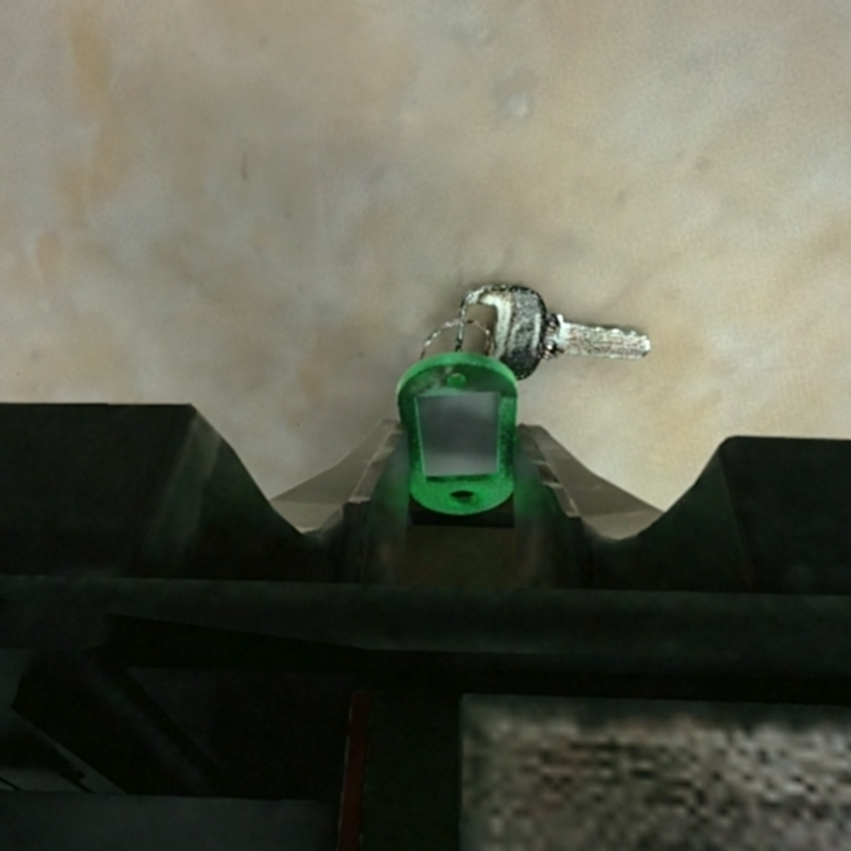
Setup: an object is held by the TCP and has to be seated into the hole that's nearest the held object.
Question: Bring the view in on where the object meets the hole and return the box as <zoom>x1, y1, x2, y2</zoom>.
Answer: <zoom>330, 290, 610, 570</zoom>
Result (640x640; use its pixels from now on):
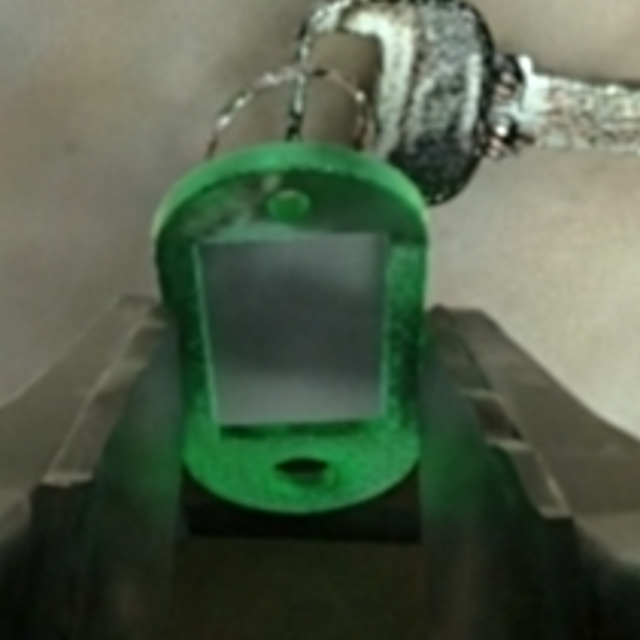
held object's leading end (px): (303, 502)
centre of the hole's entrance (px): (301, 521)
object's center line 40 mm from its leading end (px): (289, 231)
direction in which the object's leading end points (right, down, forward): [0.06, 0.62, 0.78]
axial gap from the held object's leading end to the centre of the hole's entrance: 2.8 mm
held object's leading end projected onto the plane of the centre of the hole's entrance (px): (304, 519)
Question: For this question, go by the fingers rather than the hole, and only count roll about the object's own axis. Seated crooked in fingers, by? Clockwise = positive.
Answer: -3°
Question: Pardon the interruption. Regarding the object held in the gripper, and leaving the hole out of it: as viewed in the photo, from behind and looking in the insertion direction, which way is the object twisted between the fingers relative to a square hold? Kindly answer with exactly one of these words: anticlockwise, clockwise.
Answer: anticlockwise
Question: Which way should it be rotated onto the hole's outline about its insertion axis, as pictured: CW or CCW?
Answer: CW
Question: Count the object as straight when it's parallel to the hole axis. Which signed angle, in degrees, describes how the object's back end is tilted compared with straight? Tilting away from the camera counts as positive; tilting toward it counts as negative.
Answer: -4°
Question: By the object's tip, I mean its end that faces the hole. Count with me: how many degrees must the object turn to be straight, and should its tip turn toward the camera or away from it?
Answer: 4 degrees, toward the camera.
